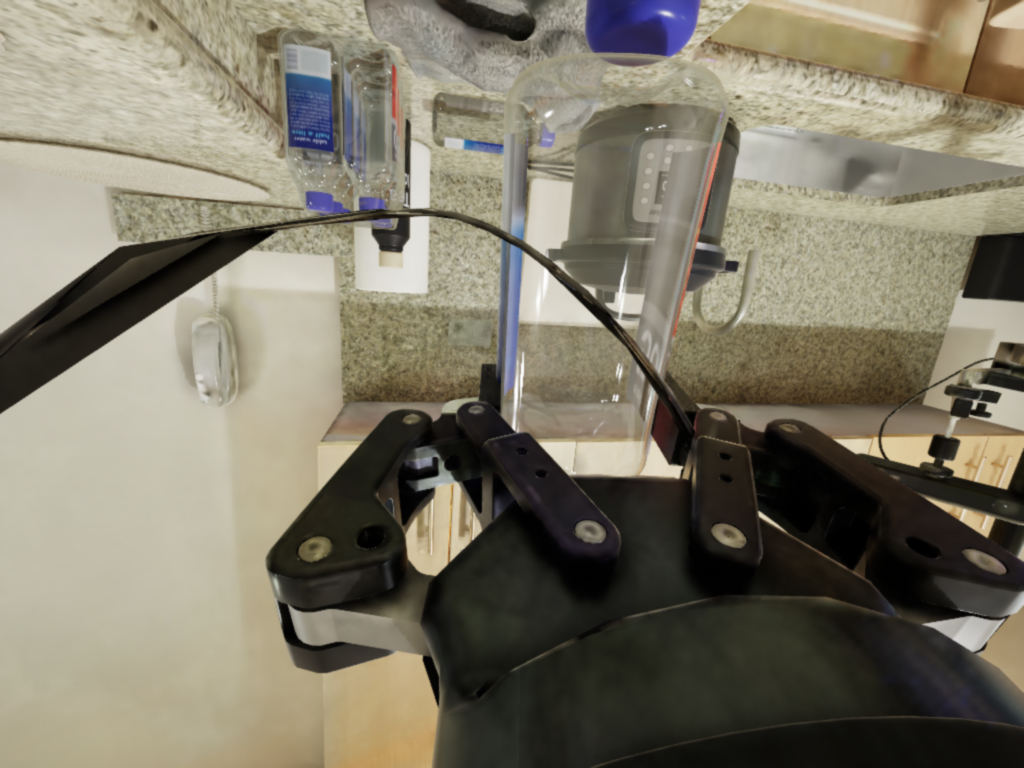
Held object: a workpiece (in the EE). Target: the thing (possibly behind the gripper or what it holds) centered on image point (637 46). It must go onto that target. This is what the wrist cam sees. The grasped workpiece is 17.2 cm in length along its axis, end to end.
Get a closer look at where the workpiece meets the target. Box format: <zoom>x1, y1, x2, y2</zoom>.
<zoom>400, 0, 960, 560</zoom>
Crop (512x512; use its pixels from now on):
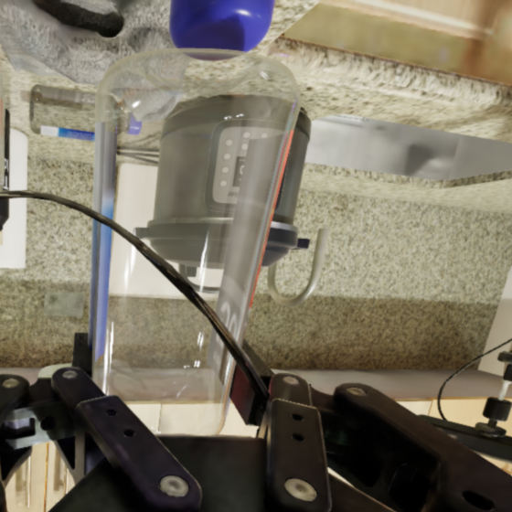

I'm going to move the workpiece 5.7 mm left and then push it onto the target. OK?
Not yet. That move goes the wrong way. Tilt the workpiece's back end 13° toward the camera, pivoting on its leading end. Shift the workpiece 5.7 mm right. Then slide it straight on.

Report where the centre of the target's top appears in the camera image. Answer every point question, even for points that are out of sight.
[216, 42]

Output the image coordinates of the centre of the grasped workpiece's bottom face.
[195, 66]

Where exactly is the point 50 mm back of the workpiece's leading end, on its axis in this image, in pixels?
[174, 228]

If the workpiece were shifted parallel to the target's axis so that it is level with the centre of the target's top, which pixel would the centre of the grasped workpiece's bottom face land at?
[198, 43]
